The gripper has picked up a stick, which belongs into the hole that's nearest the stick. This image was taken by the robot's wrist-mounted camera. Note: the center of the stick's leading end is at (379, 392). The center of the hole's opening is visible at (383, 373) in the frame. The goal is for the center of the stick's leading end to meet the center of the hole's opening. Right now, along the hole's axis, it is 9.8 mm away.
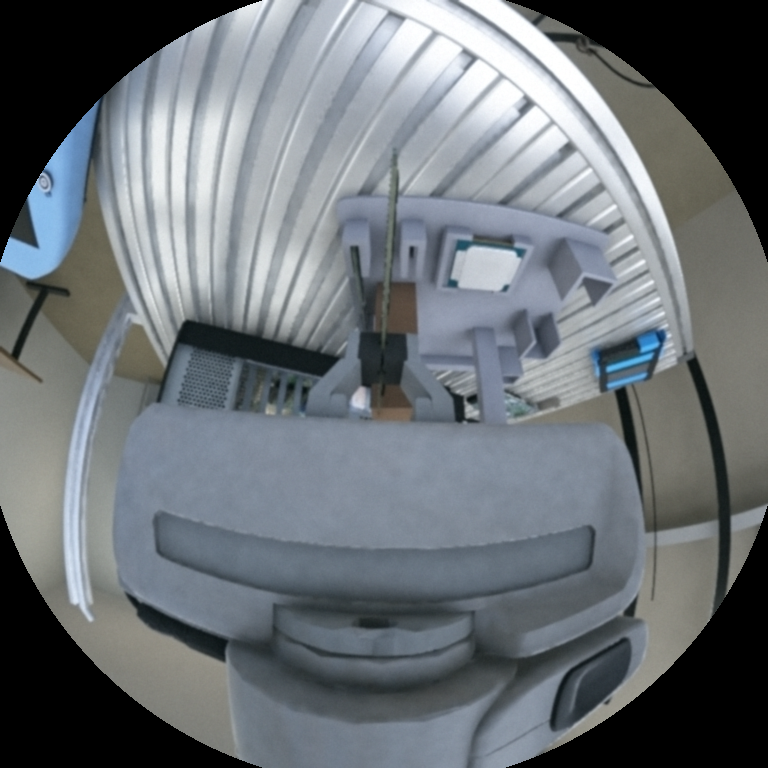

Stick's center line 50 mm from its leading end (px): (382, 339)
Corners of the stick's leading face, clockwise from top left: (379, 371), (381, 371), (379, 414), (377, 414)
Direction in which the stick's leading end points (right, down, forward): [-0.04, 0.52, 0.85]
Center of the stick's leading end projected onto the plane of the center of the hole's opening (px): (379, 397)
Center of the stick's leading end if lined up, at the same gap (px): (382, 367)
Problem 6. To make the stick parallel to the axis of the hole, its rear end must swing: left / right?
Left
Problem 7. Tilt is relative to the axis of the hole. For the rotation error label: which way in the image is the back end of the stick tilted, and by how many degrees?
Right, 4°
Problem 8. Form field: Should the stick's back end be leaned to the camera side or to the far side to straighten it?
The back end should be leaned 9° to the camera side.
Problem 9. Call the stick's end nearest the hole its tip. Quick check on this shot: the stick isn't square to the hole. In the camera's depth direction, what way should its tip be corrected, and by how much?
Away from the camera, 9°
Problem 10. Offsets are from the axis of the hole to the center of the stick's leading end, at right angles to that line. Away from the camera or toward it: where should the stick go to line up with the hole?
Away from it
